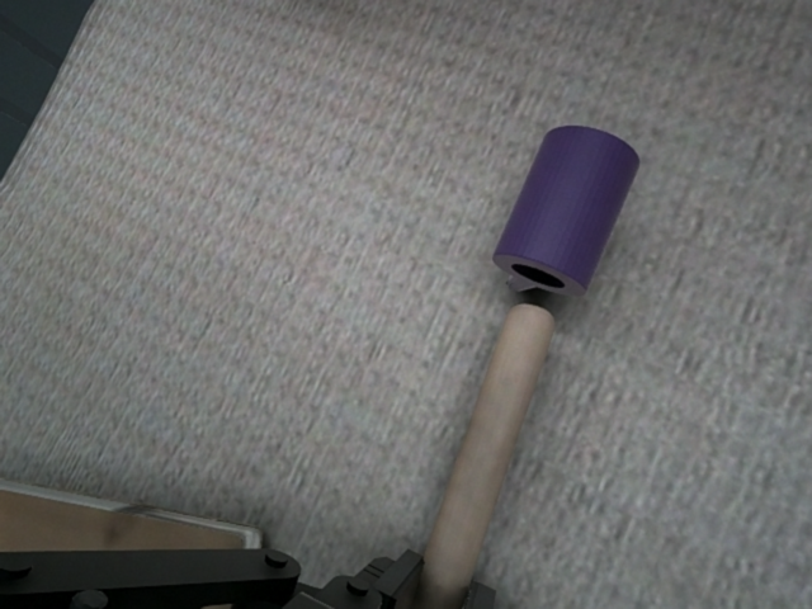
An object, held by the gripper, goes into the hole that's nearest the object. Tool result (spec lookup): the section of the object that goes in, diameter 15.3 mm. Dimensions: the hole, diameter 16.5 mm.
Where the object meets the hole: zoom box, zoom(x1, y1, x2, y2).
zoom(420, 220, 680, 480)
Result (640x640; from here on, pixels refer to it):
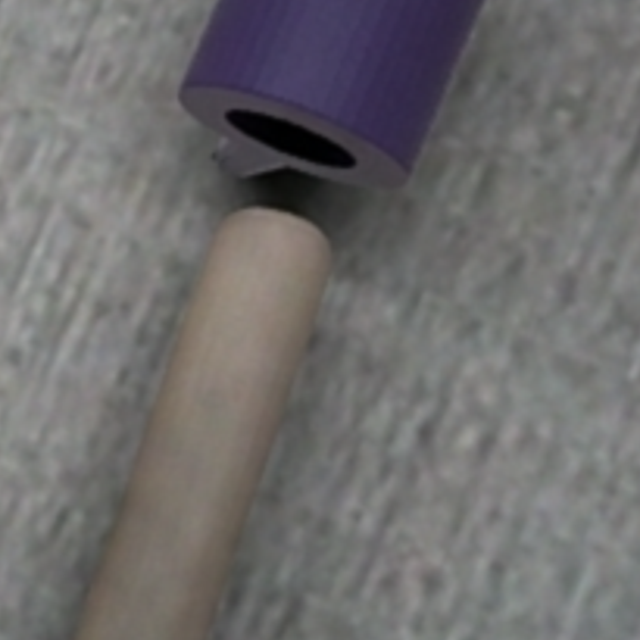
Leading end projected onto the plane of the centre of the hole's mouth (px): (306,162)
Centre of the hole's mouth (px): (289,139)
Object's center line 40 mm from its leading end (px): (185,526)
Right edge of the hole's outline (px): (356,165)
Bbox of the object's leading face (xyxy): [234, 201, 333, 235]

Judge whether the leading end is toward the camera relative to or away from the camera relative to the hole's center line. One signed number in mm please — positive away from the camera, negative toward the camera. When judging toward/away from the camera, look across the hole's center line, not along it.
8

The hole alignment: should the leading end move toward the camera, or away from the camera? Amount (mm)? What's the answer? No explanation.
Toward, 8 mm

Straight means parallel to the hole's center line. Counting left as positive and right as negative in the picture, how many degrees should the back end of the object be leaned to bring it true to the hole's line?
5°

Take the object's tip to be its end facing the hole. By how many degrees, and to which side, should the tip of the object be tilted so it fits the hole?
5° to the right
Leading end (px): (283,218)
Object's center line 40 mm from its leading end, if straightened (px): (158,514)
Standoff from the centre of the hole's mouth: 8 mm

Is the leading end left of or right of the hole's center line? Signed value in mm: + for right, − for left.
3

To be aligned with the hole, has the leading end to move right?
No
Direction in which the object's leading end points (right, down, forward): [0.33, -0.94, 0.12]
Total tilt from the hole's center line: 5 degrees
